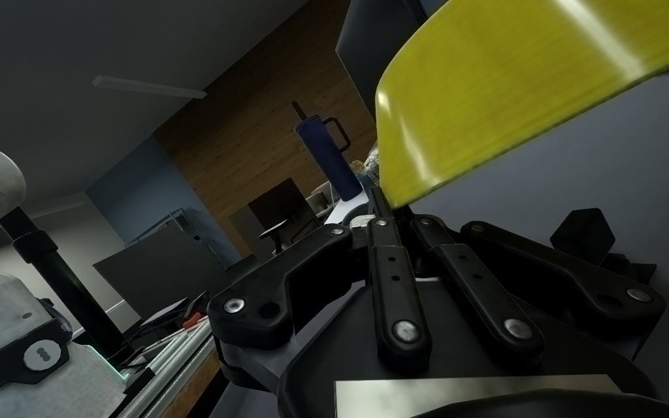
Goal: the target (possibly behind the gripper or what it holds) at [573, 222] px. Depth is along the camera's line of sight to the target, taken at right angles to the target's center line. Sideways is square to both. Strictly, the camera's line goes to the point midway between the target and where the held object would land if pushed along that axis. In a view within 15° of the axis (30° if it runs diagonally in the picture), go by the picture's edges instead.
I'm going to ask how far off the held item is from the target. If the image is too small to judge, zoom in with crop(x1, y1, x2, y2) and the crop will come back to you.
crop(269, 0, 669, 400)
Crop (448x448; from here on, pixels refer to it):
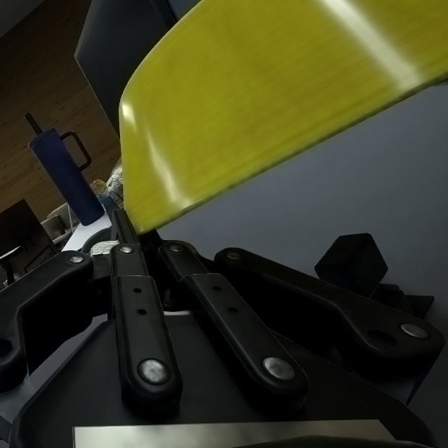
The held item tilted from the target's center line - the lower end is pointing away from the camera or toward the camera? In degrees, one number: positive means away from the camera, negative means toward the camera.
-15
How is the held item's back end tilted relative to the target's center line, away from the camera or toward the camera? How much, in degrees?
away, 15°
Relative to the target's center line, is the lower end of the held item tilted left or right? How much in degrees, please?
right, 2°
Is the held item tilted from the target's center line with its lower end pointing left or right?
right
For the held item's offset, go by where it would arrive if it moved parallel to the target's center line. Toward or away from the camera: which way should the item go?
Toward the camera
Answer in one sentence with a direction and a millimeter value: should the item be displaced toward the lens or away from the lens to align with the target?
It should be displaced 2.3 mm toward the lens.
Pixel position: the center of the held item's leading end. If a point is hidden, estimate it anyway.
[296, 155]
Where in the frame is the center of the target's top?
[341, 249]
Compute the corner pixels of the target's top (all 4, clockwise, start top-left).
[337, 234], [370, 230], [345, 266], [311, 267]
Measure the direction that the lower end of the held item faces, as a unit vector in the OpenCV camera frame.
[0.46, 0.89, -0.09]
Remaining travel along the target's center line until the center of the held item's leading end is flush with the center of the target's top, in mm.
50.9 mm
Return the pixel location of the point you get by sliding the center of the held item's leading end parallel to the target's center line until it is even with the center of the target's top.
[343, 245]
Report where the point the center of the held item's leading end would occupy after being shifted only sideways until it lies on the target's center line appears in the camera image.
[293, 158]
